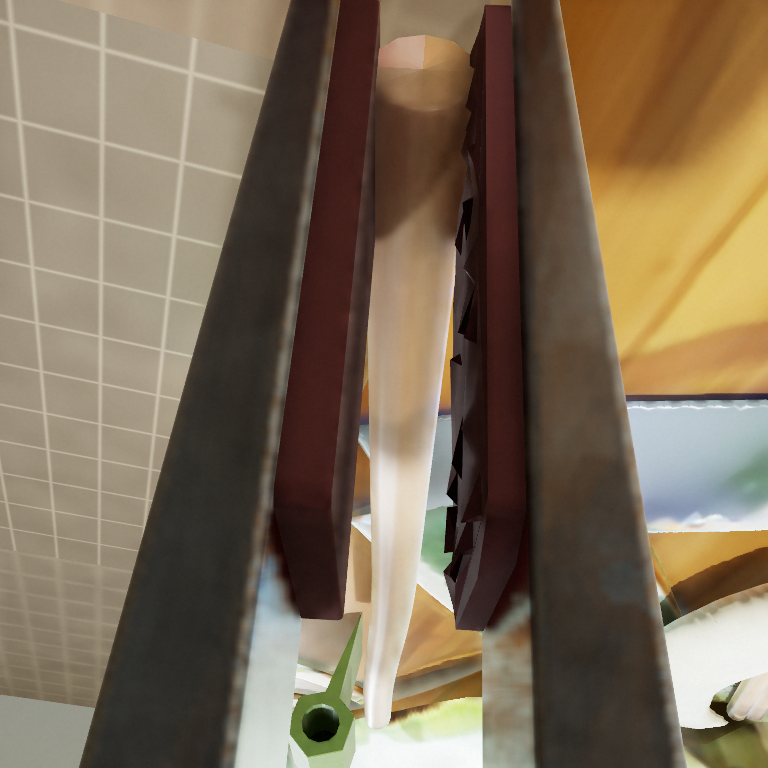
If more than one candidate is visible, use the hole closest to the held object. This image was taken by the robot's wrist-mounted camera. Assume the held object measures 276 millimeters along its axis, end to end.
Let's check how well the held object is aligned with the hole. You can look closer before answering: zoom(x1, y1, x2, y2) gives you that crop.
zoom(250, 498, 520, 768)
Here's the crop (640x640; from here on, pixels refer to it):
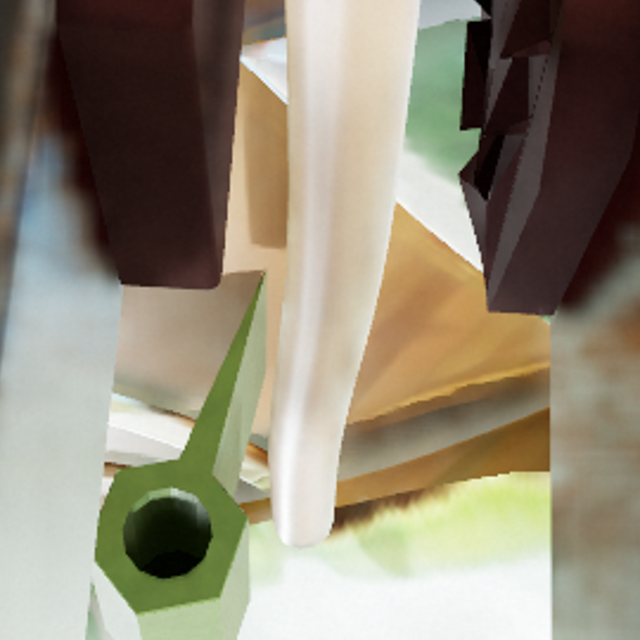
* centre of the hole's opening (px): (167, 532)
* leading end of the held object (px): (302, 517)
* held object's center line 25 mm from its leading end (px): (304, 483)
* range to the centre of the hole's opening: 35.0 cm
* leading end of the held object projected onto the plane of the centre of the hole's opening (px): (300, 559)
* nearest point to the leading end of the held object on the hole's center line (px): (161, 488)
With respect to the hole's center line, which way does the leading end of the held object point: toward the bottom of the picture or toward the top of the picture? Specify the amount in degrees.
6 degrees up
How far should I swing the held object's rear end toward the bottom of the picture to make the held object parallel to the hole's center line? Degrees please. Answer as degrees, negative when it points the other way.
-6
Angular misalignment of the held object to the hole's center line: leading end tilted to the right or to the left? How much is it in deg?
0 degrees
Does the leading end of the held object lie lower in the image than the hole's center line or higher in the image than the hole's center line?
lower
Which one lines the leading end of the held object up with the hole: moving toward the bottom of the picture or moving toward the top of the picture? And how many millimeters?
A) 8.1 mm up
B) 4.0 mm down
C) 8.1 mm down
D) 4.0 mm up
D
